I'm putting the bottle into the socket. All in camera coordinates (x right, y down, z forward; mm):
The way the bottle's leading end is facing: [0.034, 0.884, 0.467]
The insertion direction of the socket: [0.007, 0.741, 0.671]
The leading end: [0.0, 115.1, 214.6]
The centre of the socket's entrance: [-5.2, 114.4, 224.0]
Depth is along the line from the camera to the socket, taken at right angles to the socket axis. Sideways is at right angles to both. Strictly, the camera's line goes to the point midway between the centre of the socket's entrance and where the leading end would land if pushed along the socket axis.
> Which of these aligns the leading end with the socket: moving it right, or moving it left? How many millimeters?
5 mm left
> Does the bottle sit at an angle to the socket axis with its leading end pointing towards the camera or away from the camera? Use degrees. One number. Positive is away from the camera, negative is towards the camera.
-14.4
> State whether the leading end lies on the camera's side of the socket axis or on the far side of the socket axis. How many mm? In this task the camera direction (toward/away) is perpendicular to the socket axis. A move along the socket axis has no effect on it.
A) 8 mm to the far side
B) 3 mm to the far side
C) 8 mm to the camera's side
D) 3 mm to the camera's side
C
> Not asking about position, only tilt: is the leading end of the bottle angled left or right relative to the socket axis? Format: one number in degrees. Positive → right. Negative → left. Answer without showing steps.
+0.9
